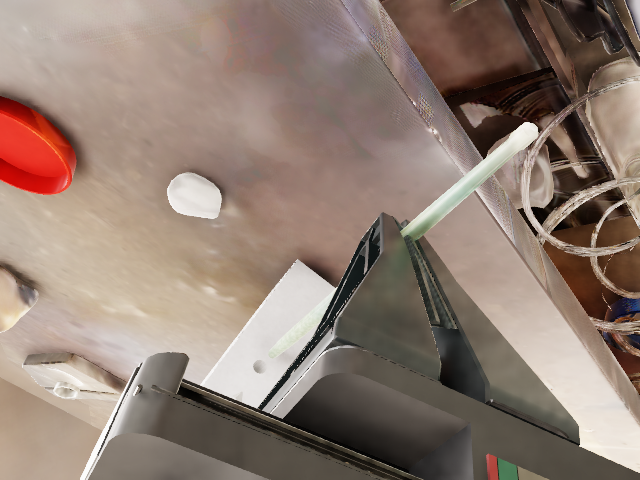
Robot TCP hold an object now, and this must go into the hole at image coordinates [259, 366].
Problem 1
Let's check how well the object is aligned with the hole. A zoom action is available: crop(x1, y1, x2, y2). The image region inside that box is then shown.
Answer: crop(220, 300, 320, 400)
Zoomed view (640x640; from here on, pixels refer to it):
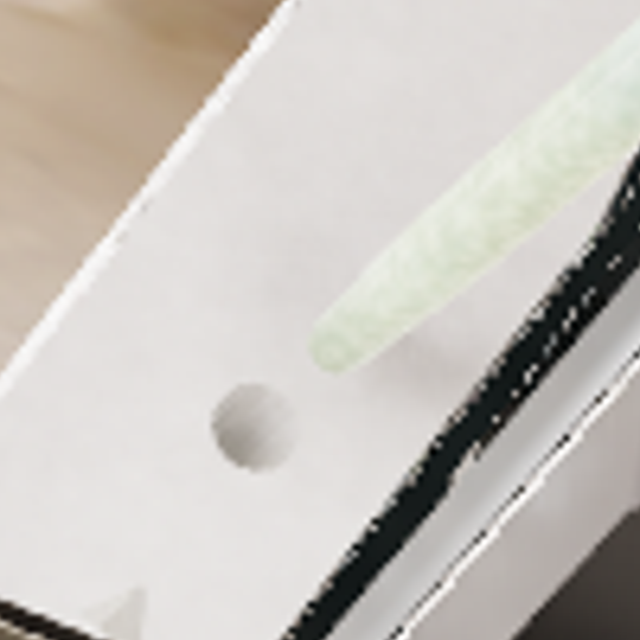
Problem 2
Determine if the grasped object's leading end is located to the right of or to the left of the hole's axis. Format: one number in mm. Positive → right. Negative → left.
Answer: 3.9
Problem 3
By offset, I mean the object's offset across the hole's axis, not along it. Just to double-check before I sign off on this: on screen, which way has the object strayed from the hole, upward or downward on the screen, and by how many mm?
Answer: Upward, 4.7 mm
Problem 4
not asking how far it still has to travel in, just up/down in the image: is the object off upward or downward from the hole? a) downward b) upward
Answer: b
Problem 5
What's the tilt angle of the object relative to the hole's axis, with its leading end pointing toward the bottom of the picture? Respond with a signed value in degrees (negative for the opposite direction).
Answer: -1
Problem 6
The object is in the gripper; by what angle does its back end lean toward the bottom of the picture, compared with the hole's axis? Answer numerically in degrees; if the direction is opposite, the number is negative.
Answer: 1
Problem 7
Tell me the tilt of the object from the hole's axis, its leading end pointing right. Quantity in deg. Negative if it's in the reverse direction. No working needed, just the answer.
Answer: -1
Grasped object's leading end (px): [331, 349]
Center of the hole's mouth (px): [255, 427]
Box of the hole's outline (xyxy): [211, 382, 299, 472]
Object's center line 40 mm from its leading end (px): [565, 146]
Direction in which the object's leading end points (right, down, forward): [-0.39, 0.44, 0.81]
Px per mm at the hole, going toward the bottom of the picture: 15.1
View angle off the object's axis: 25 degrees
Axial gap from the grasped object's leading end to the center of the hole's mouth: 3.3 mm
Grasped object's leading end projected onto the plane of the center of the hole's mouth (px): [316, 364]
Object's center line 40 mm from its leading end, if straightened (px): [553, 136]
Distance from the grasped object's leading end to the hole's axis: 6.1 mm
